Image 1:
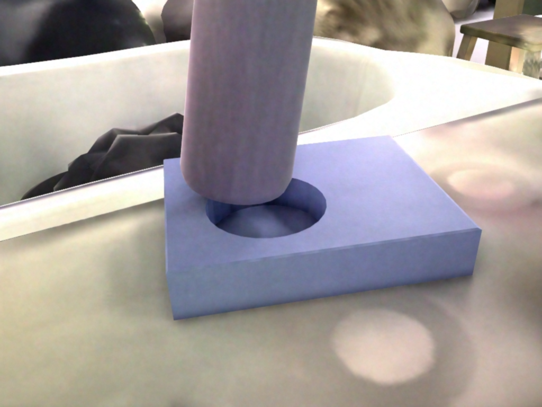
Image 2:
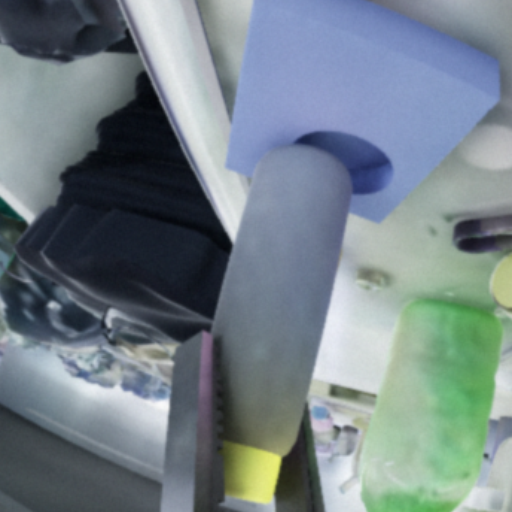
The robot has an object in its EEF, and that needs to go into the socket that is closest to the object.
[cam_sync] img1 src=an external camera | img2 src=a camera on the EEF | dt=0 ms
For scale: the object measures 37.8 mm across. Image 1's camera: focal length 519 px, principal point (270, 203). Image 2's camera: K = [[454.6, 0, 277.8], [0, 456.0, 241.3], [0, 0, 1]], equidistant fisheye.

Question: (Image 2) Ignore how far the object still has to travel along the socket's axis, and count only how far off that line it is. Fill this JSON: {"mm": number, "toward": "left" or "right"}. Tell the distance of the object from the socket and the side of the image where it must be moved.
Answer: {"mm": 12.1, "toward": "right"}

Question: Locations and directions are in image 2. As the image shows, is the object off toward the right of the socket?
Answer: No

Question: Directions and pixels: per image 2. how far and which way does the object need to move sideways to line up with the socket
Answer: 12.1 mm right

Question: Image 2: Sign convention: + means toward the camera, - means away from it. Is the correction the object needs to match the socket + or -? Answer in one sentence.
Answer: The correction is +.

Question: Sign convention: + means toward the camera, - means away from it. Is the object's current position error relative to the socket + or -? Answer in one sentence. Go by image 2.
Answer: The error is -.

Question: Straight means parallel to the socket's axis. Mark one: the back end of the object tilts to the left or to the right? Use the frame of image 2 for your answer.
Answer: right

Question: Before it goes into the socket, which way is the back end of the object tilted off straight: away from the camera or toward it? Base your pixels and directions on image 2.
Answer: The back end is tilted 9° toward the camera.
